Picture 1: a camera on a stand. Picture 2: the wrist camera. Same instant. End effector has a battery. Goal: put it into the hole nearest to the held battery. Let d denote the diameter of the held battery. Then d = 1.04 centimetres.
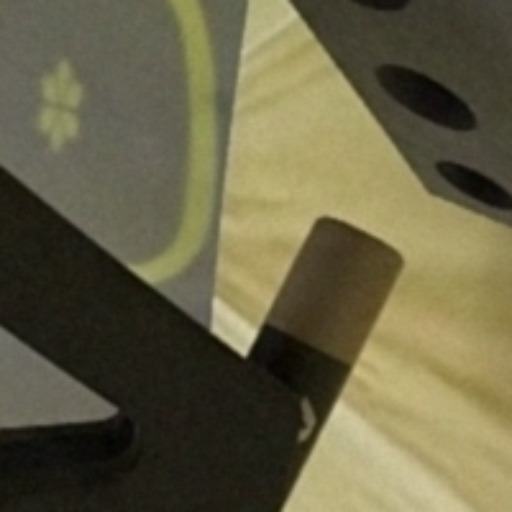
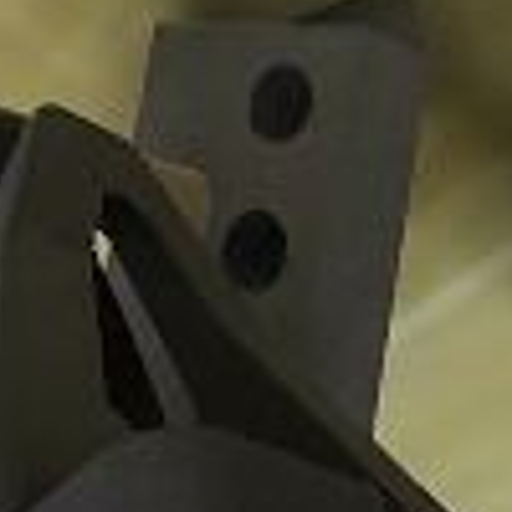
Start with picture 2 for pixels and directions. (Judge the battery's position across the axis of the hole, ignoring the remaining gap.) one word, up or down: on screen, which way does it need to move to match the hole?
down
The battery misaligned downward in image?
No
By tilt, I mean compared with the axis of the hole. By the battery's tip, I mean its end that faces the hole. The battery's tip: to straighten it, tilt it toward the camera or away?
Away, by 2°.
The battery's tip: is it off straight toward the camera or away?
Toward, by 2°.
